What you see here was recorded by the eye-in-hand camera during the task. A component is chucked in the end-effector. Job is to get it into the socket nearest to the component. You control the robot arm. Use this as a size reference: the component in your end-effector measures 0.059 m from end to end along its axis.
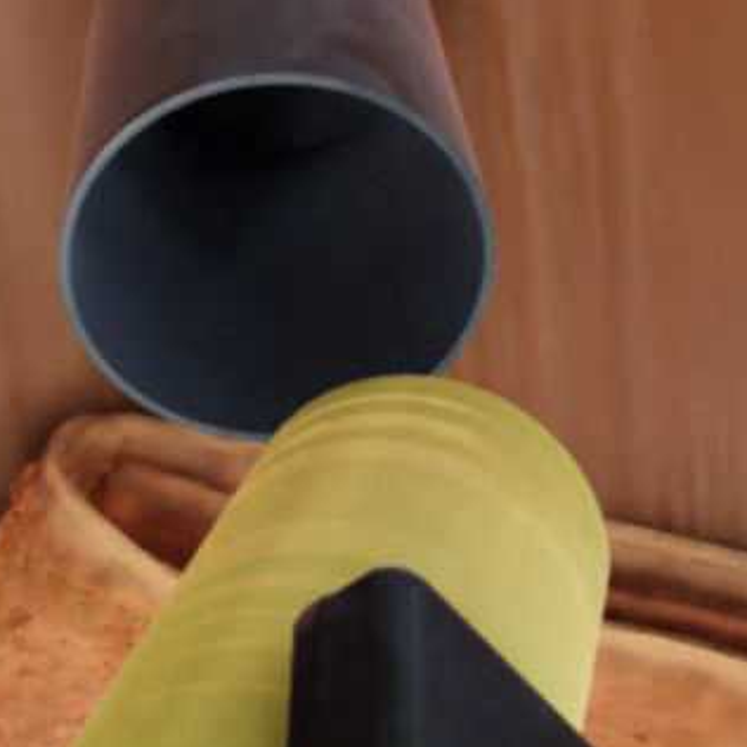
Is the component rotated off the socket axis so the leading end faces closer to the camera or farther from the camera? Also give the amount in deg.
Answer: 16° farther
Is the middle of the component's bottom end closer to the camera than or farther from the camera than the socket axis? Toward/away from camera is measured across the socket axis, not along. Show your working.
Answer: Leading end at [422, 546], socket at [278, 269]
Gap along the axis ≈ 41.0 mm
Pushed straight in, it lands at [377, 267]
Its miss has a component of 9.0 px farther from the camera
Scale that way ≈ 8.37 px/mm
Offset = 9.0 / 8.37 = 1.1 mm
Answer: farther
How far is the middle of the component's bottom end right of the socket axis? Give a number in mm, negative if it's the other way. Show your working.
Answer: Leading end at [422, 546], socket at [278, 269]
Gap along the axis ≈ 41.0 mm
Pushed straight in, it lands at [377, 267]
Its miss has a component of 98.5 px right
Scale that way ≈ 9.98 px/mm
Offset = 98.5 / 9.98 = 9.9 mm
Answer: 9.9
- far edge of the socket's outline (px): [300, 433]
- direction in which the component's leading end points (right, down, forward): [0.24, -0.26, 0.93]
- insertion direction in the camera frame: [-0.06, -0.49, 0.87]
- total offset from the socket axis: 9.9 mm
